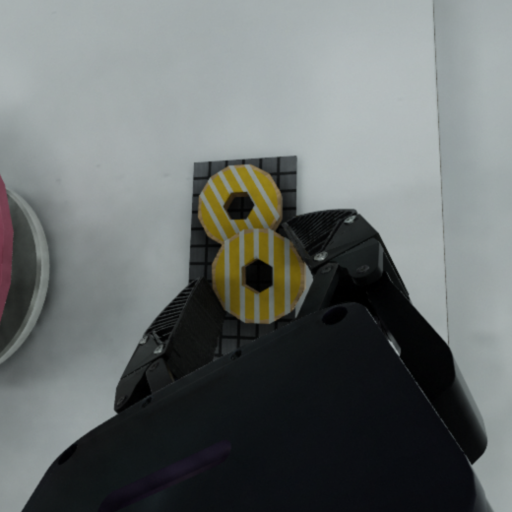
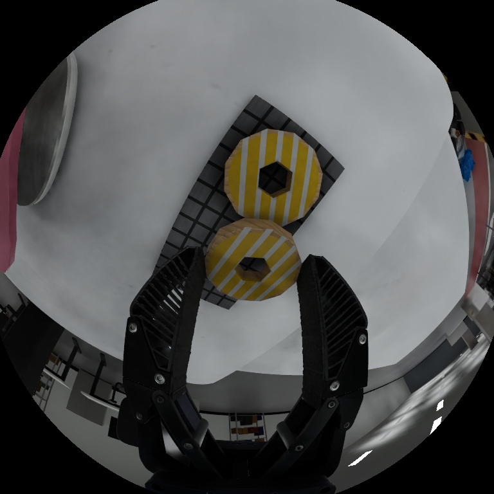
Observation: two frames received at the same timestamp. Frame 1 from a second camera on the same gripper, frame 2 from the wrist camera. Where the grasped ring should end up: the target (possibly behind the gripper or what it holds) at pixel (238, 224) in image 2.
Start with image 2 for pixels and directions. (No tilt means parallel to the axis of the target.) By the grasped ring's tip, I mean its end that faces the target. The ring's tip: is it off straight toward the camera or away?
Toward, by 4°.
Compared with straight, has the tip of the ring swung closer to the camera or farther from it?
closer
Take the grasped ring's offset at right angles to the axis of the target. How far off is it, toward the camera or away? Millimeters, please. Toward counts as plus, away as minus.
-17.5 mm
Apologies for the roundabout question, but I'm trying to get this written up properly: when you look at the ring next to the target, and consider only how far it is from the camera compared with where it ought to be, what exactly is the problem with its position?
It's too far from the camera
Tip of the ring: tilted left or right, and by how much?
Right by 7°
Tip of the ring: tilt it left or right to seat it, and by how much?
Left by 7°
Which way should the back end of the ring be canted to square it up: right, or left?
It should be canted right.
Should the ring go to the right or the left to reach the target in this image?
The left
